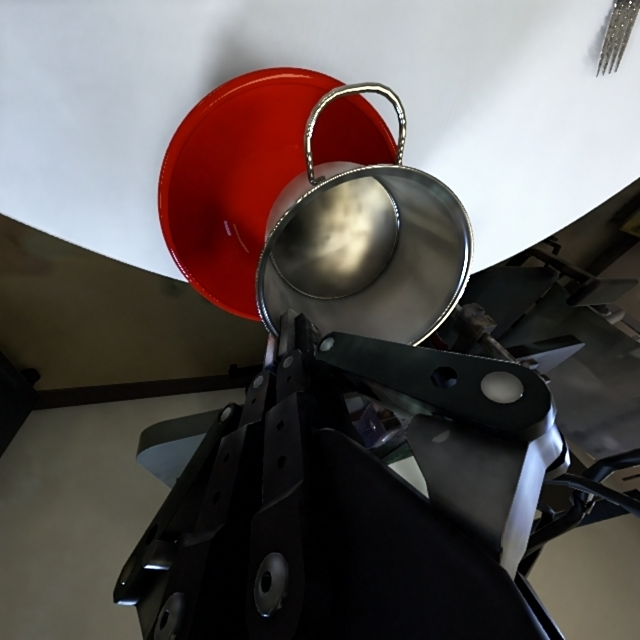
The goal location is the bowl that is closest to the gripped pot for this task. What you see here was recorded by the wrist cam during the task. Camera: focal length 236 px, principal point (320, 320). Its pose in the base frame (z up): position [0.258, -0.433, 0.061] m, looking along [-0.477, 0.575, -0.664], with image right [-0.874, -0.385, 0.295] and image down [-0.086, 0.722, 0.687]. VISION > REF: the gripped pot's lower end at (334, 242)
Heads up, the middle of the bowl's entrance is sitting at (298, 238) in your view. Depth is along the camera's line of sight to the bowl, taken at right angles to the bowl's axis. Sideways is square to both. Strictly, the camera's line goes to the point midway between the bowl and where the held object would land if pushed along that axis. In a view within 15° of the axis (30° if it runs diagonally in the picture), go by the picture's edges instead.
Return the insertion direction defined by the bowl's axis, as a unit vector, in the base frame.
[0.00, 0.00, -1.00]

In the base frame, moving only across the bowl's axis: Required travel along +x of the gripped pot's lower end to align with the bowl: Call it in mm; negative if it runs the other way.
19

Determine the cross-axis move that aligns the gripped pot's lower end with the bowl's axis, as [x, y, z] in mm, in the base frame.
[19.3, 9.7, 0.0]

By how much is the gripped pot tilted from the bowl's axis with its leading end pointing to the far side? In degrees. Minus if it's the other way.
12

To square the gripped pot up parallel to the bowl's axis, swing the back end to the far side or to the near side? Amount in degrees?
Far side, 12 degrees

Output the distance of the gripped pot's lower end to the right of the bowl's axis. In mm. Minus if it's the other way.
20

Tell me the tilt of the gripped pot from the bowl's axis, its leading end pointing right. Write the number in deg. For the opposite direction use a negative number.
3

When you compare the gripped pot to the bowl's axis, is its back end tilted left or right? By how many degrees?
Left, 3 degrees
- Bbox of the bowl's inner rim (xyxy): [168, 82, 399, 319]
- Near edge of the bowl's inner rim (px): (210, 110)
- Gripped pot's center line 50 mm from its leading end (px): (355, 275)
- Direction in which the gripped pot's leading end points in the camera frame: [-0.16, -0.59, 0.79]
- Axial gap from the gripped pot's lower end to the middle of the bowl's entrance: 15 mm
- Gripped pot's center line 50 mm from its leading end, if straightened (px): (367, 287)
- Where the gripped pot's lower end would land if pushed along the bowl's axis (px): (328, 232)
